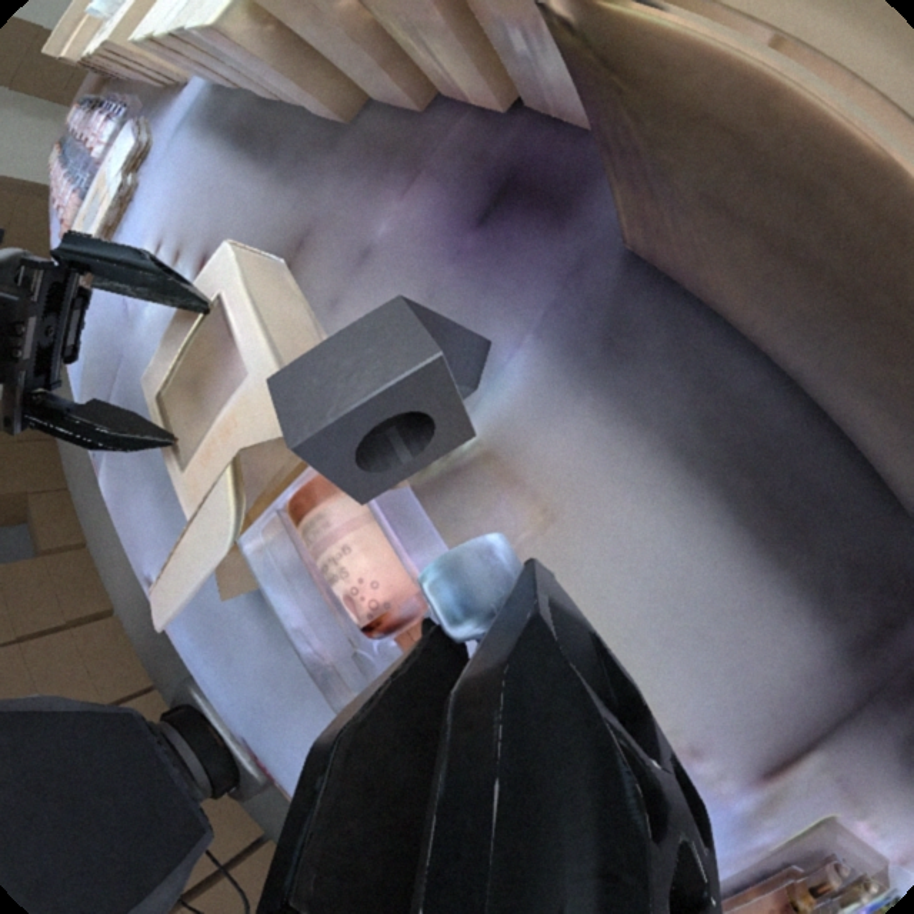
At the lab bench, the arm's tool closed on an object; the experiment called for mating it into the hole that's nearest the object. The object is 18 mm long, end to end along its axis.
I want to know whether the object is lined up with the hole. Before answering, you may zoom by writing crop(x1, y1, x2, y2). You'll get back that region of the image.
crop(280, 320, 690, 730)
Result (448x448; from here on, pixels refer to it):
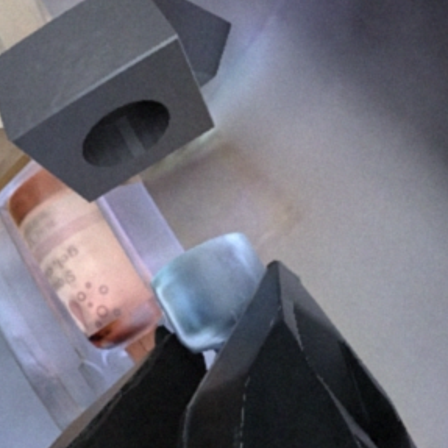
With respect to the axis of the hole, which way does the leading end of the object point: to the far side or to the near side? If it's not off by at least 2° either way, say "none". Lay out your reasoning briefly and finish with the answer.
If it were straight, the object would be seen about 74° from end-on
It's seen about 74° from end-on
Its back end leans 74 - 74 = 0°
Answer: none
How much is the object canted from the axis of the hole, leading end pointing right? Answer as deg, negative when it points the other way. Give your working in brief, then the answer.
Leading end at [198, 262]
10 mm back along its center line: [228, 316]
If it were straight, that would be at [229, 315]
The difference has a component of 0.9 px left
At about 6.54 px/mm, that's 0.9 / 6.54 = 0.1 mm
Its back end leans asin(0.1 / 10) = 1° that way, so its leading end points right
Answer: 1
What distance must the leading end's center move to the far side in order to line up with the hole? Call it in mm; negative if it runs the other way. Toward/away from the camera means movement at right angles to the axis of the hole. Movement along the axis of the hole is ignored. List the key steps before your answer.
Leading end at [198, 262], hole at [126, 135]
Gap along the axis ≈ 30.5 mm
Pushed straight in, it lands at [121, 122]
Its miss has a component of 13.8 px to the near side
Scale that way ≈ 2.92 px/mm
Offset = 13.8 / 2.92 = 4.7 mm
Answer: 4.7
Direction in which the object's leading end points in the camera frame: [-0.46, -0.75, 0.48]
